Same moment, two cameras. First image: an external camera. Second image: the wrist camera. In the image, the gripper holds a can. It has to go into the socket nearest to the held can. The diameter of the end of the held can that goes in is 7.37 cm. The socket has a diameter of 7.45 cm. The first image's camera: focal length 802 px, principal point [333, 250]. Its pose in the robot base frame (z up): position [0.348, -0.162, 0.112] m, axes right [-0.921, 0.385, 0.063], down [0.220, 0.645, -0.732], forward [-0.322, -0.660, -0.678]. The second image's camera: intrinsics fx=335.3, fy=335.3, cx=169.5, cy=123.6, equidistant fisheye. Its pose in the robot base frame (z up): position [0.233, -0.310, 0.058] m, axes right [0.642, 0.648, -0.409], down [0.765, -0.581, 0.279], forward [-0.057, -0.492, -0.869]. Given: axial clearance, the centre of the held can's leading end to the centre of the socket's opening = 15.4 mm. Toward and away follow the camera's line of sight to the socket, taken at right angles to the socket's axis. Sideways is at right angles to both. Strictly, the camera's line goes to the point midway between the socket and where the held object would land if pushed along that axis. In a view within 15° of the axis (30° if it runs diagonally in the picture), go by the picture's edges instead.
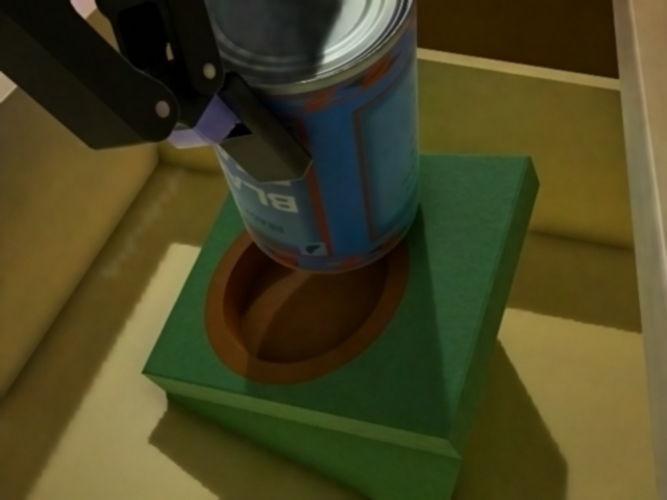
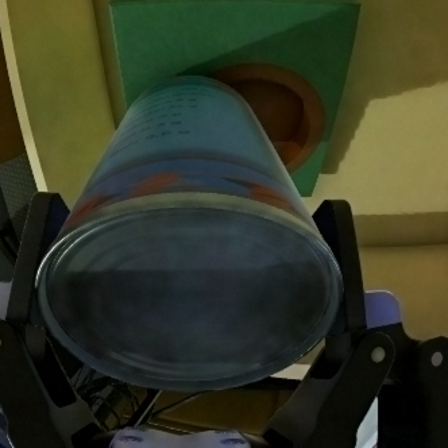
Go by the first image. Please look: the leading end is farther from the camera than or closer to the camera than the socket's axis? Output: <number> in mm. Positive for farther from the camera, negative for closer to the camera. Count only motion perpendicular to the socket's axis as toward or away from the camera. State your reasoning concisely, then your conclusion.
The first image: leading end at [329, 195], socket at [302, 281]
The second image: leading end at [190, 144], socket at [248, 134]
Let g be the gap along the axis, d the offset away from the first image's camera, and s the offset to the right in the first image
s ≈ 30.0 mm
In the first image it looks 20.5 mm out along the axis: 0.66 g + 0.75 d - 0.05 s = 20.5
In the second image it looks -30.7 mm across the axis (right is positive): -0.8 d - 0.6 s = -30.7
Solving: g = 15.3 mm, d = 15.9 mm
So: 15.9

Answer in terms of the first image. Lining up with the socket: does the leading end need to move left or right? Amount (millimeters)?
Left, 30.0 mm

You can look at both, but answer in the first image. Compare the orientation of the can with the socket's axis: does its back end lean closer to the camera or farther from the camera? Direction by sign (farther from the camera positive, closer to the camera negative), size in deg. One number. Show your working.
Leading end at [329, 195]
50 mm back along its center line: [314, 120]
If it were straight, that would be at [276, 114]
The difference has a component of 22.3 px closer to the camera
At about 1.77 px/mm, that's 22.3 / 1.77 = 12.6 mm
Its back end leans asin(12.6 / 50) = 15° that way, so its leading end points farther from the camera
So: -15

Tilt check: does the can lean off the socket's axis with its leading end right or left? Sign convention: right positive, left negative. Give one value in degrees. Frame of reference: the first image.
-11
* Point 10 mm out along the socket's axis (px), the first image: [292, 268]
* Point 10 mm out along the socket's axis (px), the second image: [250, 146]
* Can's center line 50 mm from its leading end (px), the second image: [190, 194]
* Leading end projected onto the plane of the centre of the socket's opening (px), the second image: [190, 126]
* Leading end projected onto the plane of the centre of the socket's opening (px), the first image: [343, 216]

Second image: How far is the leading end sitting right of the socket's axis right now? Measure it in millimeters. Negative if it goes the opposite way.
-32.3

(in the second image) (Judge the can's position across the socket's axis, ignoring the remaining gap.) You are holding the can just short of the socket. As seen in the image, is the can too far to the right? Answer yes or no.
No
